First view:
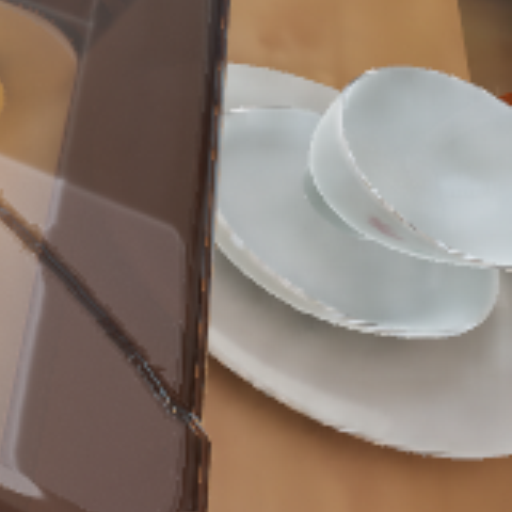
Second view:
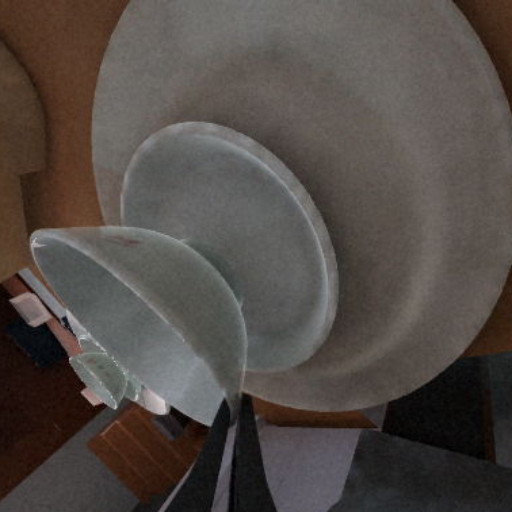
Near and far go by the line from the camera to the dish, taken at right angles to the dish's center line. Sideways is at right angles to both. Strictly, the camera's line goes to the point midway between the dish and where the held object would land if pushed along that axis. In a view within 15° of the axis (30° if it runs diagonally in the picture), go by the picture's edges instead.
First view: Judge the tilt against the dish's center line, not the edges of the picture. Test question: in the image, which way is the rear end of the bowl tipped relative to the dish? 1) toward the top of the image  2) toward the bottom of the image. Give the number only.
2

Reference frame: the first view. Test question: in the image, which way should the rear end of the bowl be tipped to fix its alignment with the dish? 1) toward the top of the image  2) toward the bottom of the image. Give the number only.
1

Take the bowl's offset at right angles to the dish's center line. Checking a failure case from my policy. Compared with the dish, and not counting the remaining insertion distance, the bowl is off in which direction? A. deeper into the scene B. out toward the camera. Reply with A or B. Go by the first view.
A

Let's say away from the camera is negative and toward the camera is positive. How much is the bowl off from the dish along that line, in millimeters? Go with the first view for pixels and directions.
-4.6 mm

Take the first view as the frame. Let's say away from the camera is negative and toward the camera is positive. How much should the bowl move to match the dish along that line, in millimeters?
+4.6 mm

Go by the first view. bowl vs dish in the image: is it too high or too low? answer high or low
high

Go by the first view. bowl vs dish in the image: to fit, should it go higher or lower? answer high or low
low
